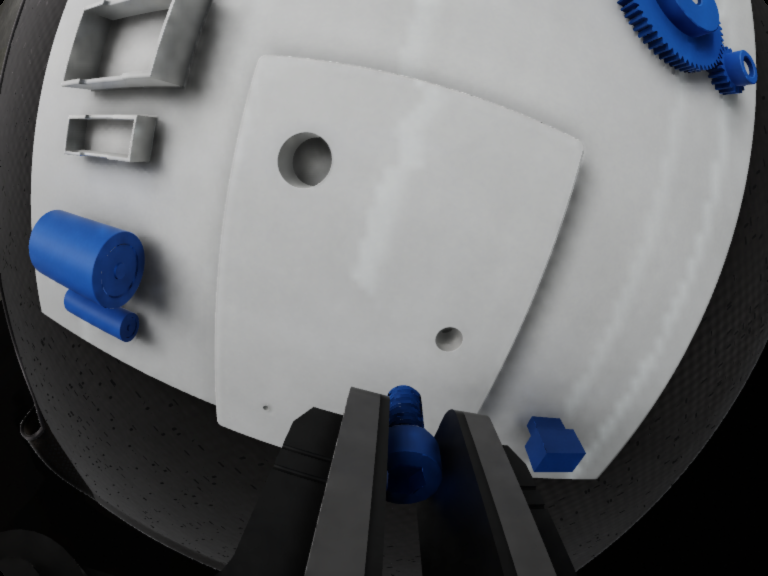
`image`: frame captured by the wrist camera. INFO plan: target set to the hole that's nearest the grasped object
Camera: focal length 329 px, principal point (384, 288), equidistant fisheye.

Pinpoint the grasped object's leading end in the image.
(404, 399)

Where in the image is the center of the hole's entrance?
(449, 339)

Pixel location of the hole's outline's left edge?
(435, 341)

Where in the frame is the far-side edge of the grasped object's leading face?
(406, 414)

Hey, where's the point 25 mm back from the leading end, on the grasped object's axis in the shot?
(404, 467)

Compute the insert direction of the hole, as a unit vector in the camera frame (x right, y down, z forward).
[0.07, -0.34, 0.94]

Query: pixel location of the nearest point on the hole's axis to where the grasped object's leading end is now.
(463, 405)

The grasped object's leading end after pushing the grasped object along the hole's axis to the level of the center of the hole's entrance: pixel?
(405, 334)

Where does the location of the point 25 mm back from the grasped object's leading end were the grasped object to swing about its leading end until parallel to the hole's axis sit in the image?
(401, 483)

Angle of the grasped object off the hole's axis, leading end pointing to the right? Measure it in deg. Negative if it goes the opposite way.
-2

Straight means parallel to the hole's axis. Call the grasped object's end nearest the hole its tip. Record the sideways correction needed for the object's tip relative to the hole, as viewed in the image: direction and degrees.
Right, 2°

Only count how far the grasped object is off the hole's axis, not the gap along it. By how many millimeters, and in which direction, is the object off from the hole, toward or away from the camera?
4 mm toward the camera

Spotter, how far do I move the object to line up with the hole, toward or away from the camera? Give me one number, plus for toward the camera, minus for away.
-4 mm

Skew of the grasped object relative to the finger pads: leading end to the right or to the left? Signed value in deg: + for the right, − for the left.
3

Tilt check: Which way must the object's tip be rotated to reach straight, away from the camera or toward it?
The tip must be rotated 9° toward the camera.

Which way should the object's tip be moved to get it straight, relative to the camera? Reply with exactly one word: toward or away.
toward
